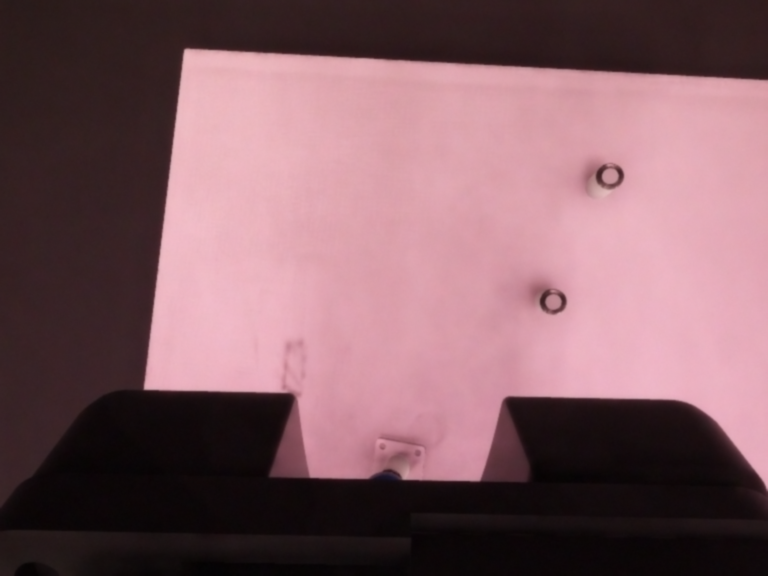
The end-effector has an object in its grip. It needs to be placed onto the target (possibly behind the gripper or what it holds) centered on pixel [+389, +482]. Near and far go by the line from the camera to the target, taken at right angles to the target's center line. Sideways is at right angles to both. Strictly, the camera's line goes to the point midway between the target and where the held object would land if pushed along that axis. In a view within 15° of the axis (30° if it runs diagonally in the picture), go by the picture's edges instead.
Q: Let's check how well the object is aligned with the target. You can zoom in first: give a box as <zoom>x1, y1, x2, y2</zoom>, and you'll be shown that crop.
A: <zoom>340, 440, 440, 540</zoom>
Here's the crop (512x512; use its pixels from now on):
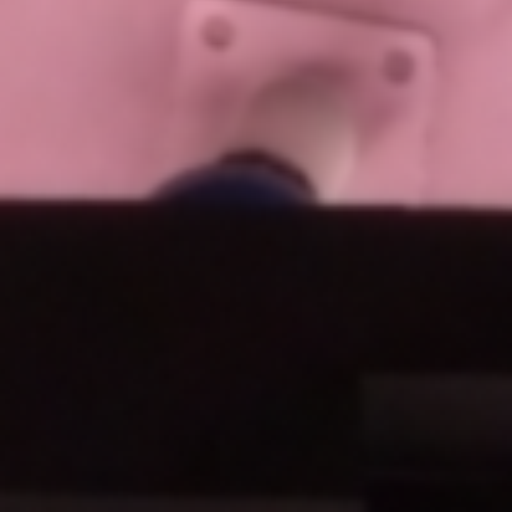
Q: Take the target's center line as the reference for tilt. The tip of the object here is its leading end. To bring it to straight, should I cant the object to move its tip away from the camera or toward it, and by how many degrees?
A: Tip toward the camera, 8°
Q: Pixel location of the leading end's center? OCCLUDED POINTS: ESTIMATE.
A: (229, 283)
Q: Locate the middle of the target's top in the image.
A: (254, 219)
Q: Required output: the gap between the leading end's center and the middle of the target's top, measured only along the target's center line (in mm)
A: 9.7 mm
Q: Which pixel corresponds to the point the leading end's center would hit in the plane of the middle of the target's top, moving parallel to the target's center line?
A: (258, 224)
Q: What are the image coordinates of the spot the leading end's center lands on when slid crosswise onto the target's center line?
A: (225, 279)
